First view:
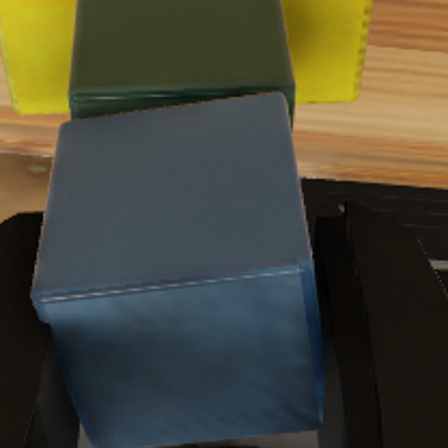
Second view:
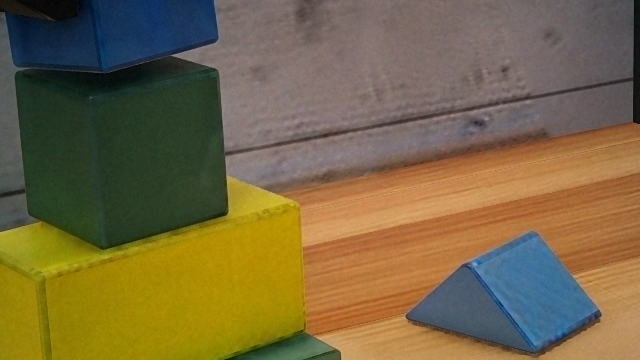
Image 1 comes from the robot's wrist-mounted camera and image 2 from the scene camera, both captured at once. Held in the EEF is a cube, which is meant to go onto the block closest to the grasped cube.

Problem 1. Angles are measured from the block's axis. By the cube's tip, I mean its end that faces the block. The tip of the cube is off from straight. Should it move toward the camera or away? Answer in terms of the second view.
away

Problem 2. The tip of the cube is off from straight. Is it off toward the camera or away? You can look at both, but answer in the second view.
toward

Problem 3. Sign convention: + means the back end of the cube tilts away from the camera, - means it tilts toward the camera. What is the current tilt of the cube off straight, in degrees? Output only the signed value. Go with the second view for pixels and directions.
+4.5

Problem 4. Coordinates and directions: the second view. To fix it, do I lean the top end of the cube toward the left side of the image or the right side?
Right side

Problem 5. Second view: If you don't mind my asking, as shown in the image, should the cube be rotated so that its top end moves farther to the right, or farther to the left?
Its top end should move 3.9° farther to the right.

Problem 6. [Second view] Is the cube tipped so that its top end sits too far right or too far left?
left
